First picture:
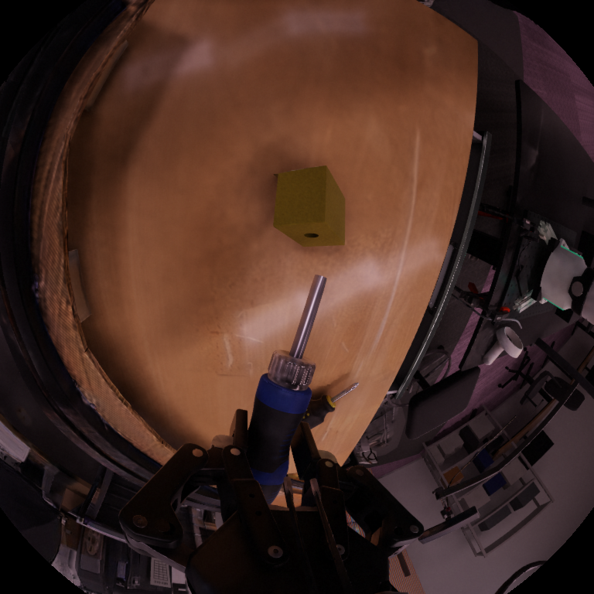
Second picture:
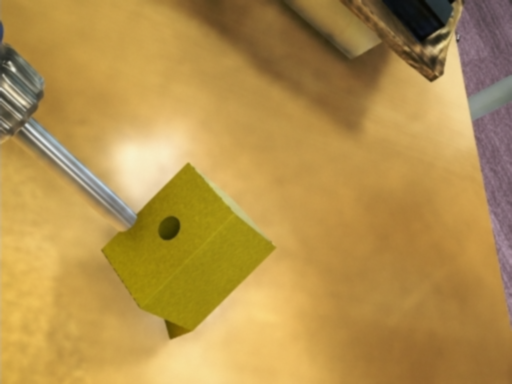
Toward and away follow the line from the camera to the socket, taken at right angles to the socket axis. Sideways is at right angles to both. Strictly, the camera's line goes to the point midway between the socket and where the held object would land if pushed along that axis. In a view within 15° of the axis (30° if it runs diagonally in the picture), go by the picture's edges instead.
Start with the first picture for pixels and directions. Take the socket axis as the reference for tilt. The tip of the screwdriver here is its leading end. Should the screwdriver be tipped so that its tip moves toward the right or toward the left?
Its tip should move toward the left.
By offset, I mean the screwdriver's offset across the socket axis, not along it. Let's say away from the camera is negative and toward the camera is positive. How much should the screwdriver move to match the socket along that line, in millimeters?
+2 mm
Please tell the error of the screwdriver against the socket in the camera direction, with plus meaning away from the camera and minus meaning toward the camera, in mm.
+2 mm
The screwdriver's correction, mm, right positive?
-7 mm
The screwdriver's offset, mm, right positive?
7 mm
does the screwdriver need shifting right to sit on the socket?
no
